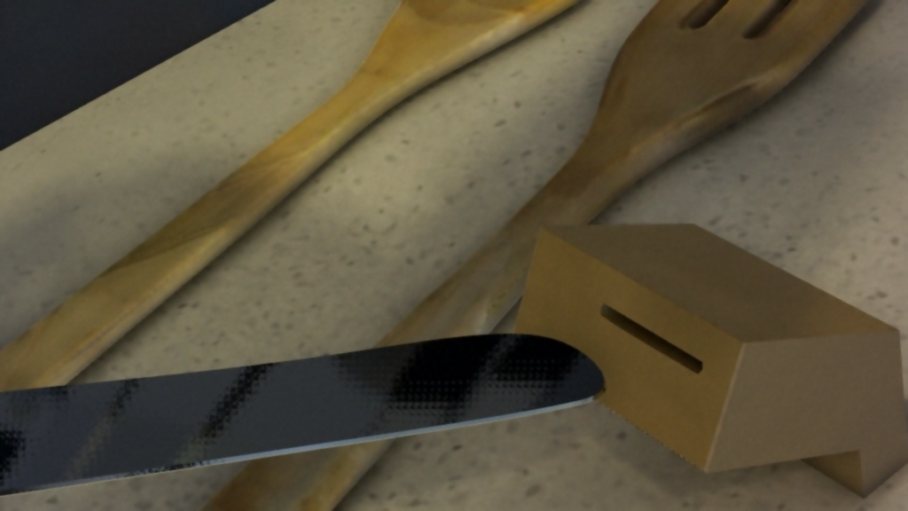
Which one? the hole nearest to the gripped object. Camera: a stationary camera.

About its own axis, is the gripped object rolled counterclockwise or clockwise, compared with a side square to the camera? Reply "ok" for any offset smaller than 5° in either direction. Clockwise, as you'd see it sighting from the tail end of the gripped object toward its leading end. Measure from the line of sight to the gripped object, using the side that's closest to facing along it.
Clockwise

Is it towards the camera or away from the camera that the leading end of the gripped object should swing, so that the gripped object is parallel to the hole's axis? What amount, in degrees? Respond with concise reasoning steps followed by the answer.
Leading end at (590, 359)
50 mm back along its center line: (369, 397)
If it were straight, that would be at (385, 376)
The difference has a component of 19.6 px away from the camera
At about 3.47 px/mm, that's 19.6 / 3.47 = 5.6 mm
Its tail end leans asin(5.6 / 50) = 6° that way, so its leading end points towards the camera
So: Away, 6°

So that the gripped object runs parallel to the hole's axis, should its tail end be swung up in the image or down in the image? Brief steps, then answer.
Leading end at (590, 359)
50 mm back along its center line: (369, 397)
If it were straight, that would be at (385, 376)
The difference has a component of 19.1 px down in the image
At about 5.73 px/mm, that's 19.1 / 5.73 = 3.3 mm
Its tail end leans asin(3.3 / 50) = 4° that way, so its leading end points up in the image
So: Up

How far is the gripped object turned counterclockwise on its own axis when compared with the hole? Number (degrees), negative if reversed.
-4

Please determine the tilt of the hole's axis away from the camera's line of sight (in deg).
44°

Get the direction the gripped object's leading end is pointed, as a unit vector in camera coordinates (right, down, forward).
[0.82, -0.10, 0.56]

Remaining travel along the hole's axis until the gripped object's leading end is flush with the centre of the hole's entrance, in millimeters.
16.9 mm

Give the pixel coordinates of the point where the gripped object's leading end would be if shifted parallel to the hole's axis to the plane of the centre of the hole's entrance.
(650, 354)

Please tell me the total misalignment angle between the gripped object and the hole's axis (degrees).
8°
